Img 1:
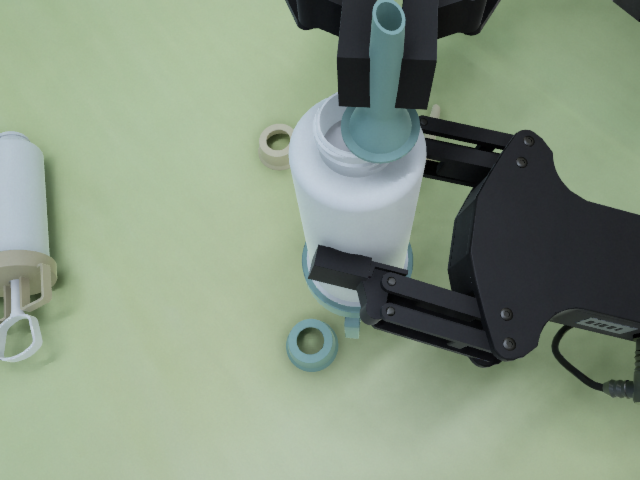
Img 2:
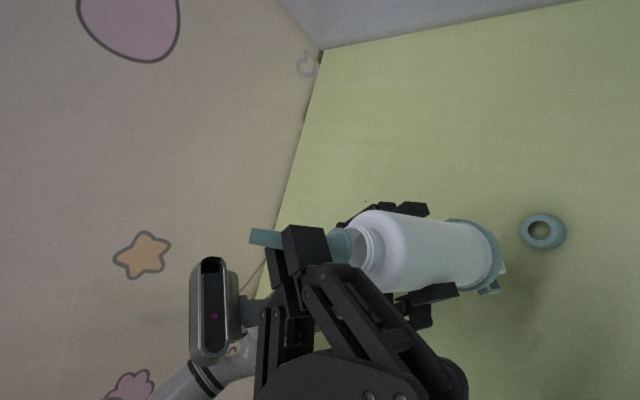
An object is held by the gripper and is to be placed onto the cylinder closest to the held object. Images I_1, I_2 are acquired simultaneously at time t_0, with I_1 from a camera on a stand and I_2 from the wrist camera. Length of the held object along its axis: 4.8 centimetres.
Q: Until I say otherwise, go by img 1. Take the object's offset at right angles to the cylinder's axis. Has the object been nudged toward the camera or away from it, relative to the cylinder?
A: Toward it
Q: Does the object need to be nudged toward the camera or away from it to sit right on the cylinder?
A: Away from it
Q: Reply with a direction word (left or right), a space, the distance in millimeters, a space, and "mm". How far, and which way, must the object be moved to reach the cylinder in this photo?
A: left 6.5 mm
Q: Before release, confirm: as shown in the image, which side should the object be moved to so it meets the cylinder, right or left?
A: Left
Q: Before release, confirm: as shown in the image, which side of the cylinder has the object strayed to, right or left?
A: Right
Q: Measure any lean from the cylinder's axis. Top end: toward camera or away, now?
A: toward
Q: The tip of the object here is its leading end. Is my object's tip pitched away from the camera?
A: Yes.
